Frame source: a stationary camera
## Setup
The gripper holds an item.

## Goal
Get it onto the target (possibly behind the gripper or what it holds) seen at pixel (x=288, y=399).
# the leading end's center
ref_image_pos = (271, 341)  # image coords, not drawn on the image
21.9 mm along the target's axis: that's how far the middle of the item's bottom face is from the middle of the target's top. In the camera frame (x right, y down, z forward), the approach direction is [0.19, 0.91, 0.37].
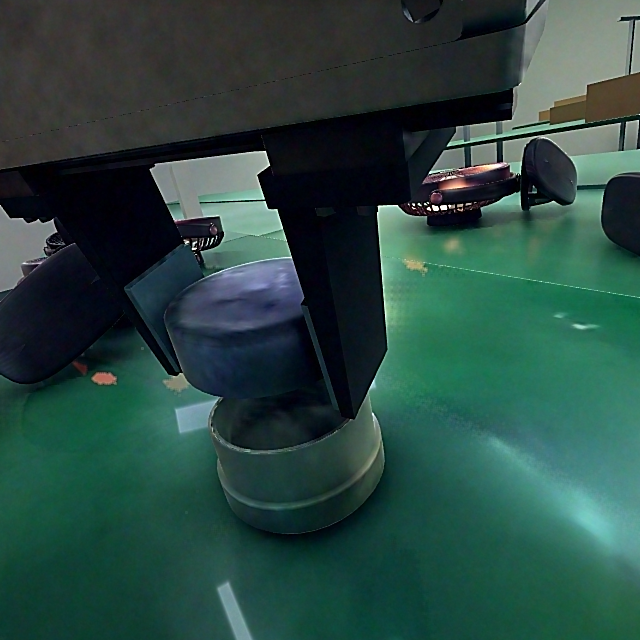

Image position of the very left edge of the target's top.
(207, 422)
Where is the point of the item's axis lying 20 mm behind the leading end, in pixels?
(259, 289)
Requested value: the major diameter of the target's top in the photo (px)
165 px
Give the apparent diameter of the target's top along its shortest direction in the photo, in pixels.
88 px
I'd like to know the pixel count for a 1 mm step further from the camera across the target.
1.5
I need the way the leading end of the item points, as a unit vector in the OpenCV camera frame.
[0.14, 0.88, 0.46]
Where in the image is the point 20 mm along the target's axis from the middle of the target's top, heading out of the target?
(275, 350)
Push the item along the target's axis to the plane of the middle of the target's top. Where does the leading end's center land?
(285, 393)
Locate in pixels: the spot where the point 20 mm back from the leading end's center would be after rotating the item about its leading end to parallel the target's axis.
(258, 287)
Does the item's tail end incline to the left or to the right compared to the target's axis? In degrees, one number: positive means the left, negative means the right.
-1.2
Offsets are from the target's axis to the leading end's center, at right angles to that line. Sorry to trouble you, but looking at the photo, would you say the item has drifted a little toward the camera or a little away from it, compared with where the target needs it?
away
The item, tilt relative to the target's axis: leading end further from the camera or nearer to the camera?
further
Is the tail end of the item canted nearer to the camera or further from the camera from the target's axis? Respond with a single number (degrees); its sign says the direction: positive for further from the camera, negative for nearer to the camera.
-5.7
